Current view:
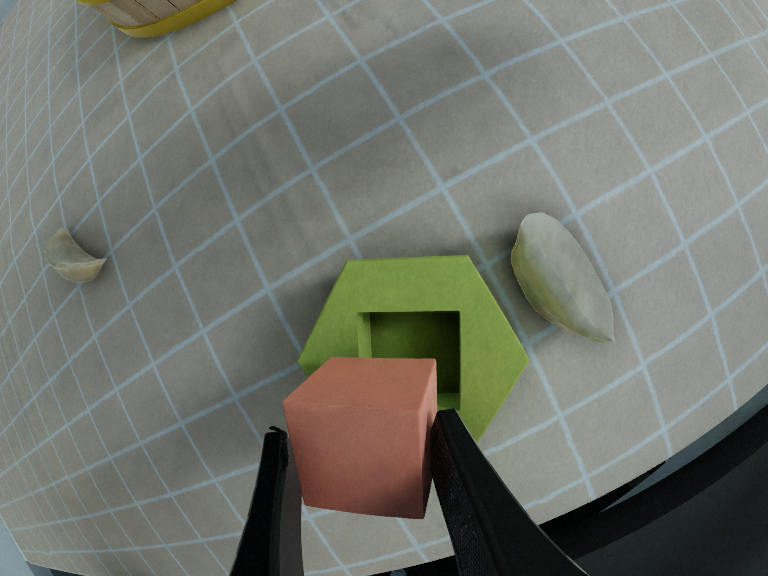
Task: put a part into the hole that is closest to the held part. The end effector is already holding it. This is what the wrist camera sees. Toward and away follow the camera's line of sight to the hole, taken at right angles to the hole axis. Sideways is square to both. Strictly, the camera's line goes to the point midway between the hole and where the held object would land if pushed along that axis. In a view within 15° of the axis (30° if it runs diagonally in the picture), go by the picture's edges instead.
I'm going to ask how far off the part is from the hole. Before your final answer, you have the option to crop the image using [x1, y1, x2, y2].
[250, 240, 560, 550]
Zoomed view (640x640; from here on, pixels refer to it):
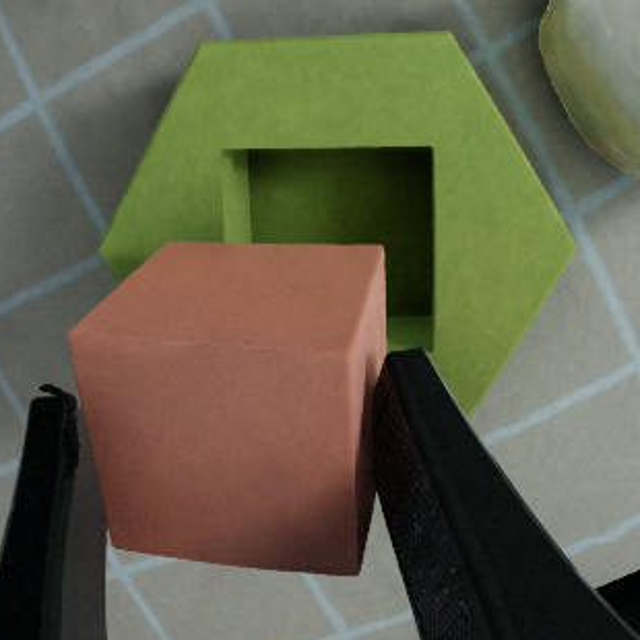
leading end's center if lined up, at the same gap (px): (322, 266)
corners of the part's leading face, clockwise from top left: (166, 239), (384, 242), (389, 437), (190, 424)

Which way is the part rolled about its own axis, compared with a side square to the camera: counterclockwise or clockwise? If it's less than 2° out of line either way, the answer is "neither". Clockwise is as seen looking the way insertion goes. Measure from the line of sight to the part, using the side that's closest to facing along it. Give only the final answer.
counterclockwise
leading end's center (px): (279, 343)
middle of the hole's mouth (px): (328, 253)

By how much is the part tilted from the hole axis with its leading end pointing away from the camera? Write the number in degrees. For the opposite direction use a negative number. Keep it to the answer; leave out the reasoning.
-8
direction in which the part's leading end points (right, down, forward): [0.23, -0.16, 0.96]
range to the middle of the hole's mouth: 13.0 cm
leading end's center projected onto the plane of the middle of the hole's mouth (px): (288, 325)
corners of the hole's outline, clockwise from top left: (220, 149), (434, 144), (434, 354), (230, 351)

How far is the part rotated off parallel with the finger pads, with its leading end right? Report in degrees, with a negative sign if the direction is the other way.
+22
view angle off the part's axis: 30°

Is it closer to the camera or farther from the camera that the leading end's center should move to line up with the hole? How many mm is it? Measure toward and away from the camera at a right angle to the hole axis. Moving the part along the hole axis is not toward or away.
closer, 14.7 mm
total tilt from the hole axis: 8°
